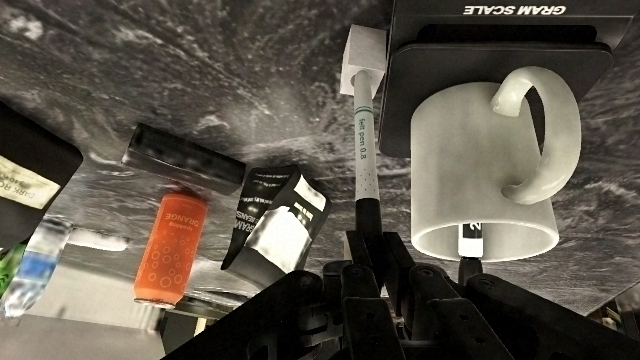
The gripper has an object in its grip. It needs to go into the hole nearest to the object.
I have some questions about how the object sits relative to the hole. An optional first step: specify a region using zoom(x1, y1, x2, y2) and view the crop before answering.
zoom(310, 30, 410, 130)
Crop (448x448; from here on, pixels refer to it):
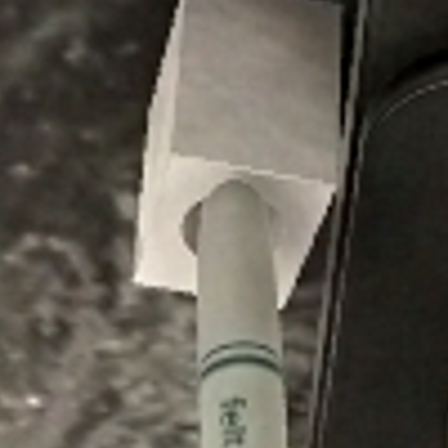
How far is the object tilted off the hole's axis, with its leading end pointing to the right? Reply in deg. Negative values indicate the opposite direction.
-5
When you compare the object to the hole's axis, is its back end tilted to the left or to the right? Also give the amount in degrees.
right, 5°
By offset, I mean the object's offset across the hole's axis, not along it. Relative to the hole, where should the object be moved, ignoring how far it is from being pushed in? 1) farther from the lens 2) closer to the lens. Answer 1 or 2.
1
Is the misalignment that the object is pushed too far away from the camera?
No
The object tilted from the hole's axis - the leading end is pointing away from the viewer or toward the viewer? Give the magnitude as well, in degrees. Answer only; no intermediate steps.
toward, 1°
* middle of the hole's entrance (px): (232, 230)
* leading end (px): (232, 192)
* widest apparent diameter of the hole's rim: 104 px
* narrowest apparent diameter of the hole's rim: 73 px
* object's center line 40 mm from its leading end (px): (244, 432)
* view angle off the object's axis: 47°
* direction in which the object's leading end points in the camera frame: [0.02, -0.90, 0.44]
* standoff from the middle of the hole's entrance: 1 mm
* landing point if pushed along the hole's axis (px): (232, 187)
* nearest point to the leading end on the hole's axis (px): (232, 235)
